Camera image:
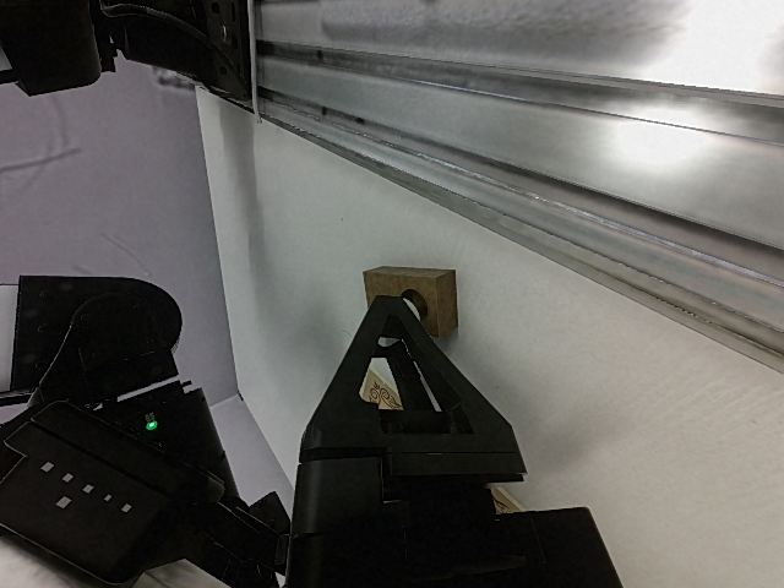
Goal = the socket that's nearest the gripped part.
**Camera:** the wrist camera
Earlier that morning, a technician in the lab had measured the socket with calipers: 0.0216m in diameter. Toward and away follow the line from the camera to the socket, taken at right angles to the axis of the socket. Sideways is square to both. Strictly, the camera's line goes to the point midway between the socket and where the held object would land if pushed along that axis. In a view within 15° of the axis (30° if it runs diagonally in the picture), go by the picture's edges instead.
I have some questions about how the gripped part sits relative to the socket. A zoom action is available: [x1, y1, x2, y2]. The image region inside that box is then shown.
[350, 230, 480, 360]
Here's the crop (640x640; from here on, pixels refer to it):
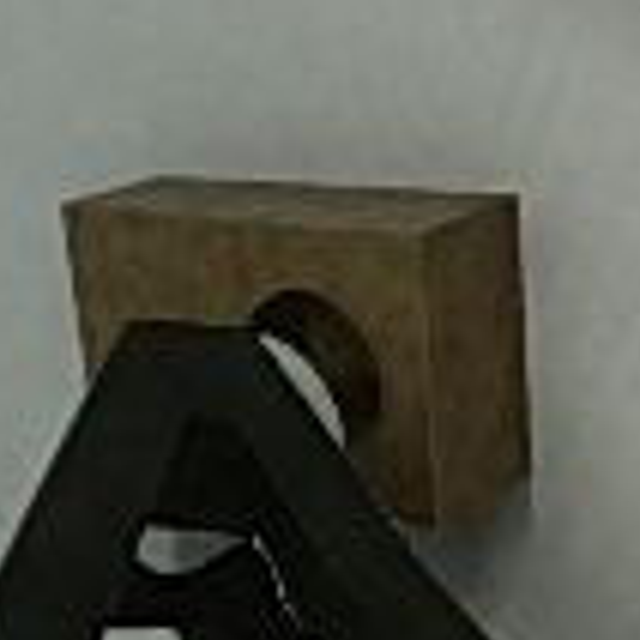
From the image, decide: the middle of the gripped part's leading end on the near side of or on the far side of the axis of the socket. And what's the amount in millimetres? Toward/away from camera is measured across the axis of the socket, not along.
5 mm to the near side
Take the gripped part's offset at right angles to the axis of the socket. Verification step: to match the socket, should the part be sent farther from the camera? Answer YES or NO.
YES
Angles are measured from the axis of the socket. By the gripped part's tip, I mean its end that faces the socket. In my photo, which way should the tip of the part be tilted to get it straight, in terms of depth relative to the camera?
Away from the camera
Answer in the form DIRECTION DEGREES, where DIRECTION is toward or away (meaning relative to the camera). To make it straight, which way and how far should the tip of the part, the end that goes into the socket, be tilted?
away 7.4
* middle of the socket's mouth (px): (308, 375)
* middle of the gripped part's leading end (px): (281, 416)
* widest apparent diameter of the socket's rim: 178 px
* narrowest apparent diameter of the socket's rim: 126 px
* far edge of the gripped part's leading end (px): (237, 436)
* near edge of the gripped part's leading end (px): (331, 394)
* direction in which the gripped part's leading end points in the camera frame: [0.75, -0.34, 0.57]
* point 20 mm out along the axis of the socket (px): (194, 428)
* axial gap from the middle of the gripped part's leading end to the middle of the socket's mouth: 11 mm
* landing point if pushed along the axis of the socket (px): (344, 385)
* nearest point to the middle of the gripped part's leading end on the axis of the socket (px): (246, 404)
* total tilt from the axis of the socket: 7.7°
